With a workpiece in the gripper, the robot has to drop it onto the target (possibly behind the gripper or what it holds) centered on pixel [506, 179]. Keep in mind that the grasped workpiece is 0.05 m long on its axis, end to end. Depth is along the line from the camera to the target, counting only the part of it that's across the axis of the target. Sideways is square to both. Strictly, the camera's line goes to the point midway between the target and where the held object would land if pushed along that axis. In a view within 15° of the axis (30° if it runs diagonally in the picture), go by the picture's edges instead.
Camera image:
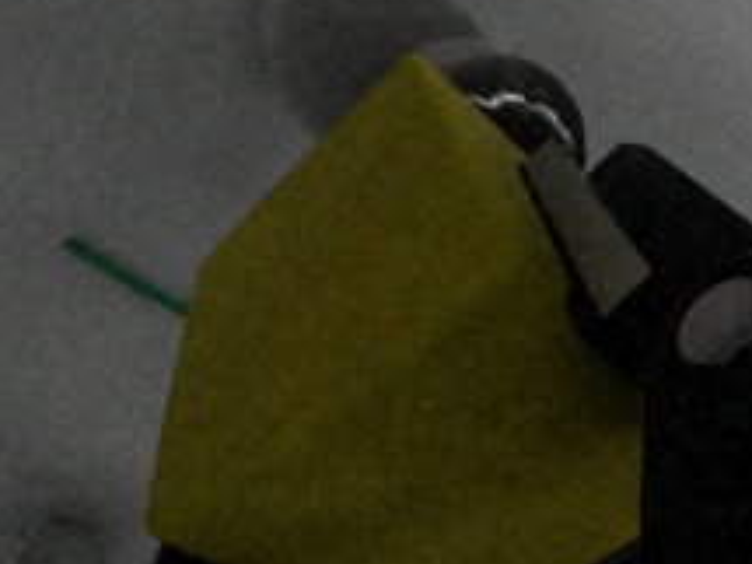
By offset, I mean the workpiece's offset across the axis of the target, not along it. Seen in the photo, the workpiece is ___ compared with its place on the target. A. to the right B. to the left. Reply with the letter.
B
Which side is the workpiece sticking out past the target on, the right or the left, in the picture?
left
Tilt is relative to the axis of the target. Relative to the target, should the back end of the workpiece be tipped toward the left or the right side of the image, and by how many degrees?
Toward the right side, 9 degrees
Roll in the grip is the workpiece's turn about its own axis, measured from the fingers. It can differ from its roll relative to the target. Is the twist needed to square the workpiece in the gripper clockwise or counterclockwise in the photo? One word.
clockwise
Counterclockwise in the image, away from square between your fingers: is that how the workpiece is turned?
Yes
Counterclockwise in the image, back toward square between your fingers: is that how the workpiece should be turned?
No
